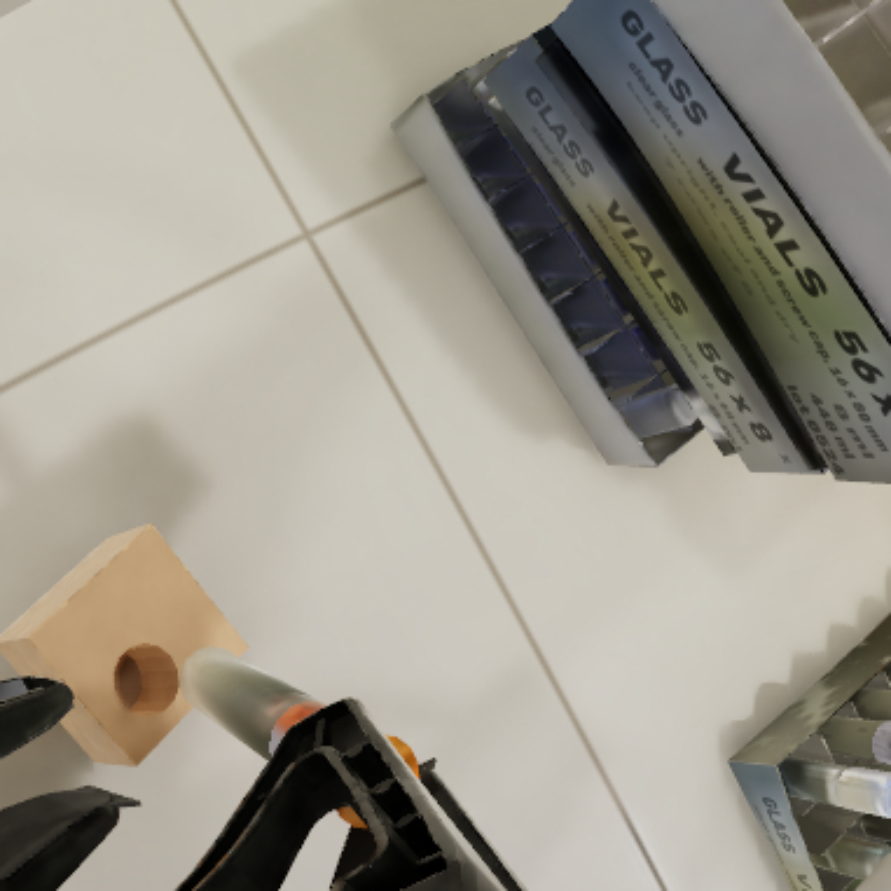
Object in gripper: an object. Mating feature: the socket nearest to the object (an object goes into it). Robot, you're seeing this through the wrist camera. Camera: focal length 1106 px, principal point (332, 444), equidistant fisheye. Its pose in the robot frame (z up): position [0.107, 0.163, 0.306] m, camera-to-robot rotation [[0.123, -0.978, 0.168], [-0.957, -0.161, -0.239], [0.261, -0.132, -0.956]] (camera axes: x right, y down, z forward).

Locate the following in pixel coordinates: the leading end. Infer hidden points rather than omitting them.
(208, 677)
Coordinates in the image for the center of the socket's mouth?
(146, 679)
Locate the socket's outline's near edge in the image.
(113, 681)
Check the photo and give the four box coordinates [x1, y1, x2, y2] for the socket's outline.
[113, 644, 179, 715]
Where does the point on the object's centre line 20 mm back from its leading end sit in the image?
(240, 698)
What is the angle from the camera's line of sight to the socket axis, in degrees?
25
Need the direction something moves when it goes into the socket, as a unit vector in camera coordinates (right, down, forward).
[-0.57, 0.21, 0.79]
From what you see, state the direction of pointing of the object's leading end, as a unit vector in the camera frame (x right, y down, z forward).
[-0.43, -0.02, 0.90]
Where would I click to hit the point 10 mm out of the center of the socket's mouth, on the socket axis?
(164, 678)
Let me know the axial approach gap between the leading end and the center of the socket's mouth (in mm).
32.3
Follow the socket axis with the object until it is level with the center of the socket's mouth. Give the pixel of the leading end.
(146, 681)
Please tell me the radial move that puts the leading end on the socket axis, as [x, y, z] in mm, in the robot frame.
[0.5, -0.1, -0.1]
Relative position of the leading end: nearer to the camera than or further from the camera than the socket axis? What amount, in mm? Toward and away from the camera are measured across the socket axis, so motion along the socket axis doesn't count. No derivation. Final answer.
0.2 mm nearer
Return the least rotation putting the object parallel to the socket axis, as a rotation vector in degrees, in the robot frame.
[8, 14, 4]
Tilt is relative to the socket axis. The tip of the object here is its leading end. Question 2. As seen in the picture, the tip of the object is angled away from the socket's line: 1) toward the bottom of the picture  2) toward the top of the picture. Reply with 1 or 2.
2
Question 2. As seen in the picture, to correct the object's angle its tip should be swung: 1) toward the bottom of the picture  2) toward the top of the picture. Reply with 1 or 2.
1
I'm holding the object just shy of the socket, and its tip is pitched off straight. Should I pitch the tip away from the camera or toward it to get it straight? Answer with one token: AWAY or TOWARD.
TOWARD
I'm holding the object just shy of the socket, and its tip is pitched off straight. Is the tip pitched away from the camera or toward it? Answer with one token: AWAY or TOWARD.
AWAY
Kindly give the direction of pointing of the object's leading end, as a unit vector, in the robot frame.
[0.12, 0.20, -0.97]
